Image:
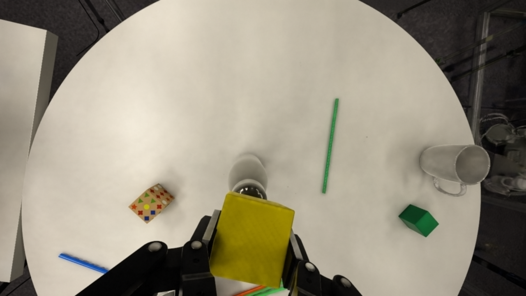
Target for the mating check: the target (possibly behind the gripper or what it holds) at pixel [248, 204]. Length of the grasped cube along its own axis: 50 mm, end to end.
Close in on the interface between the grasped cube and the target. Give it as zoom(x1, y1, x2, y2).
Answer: zoom(180, 166, 310, 296)
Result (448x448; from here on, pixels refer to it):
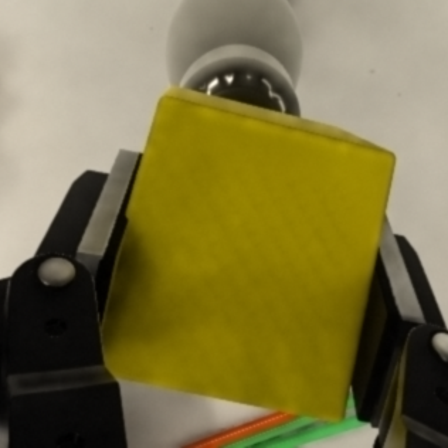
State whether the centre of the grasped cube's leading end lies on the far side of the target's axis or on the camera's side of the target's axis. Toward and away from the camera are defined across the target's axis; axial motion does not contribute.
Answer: far side
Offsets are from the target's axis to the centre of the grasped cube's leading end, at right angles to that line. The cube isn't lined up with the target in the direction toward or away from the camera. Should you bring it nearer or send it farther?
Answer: Nearer
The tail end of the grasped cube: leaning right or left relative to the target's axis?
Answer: right
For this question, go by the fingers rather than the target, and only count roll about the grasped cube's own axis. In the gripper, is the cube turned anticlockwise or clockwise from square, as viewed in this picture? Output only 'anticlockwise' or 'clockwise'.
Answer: clockwise
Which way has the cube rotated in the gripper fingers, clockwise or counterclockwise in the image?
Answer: Clockwise
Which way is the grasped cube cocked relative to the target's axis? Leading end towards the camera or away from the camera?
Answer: away
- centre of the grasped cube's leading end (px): [232, 197]
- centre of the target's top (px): [237, 131]
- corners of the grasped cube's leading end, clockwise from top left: [169, 84], [340, 127], [298, 316], [114, 275]
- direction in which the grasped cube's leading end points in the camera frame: [-0.15, 0.20, 0.97]
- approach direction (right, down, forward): [-0.09, -0.05, 0.99]
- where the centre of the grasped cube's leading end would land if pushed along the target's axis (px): [232, 152]
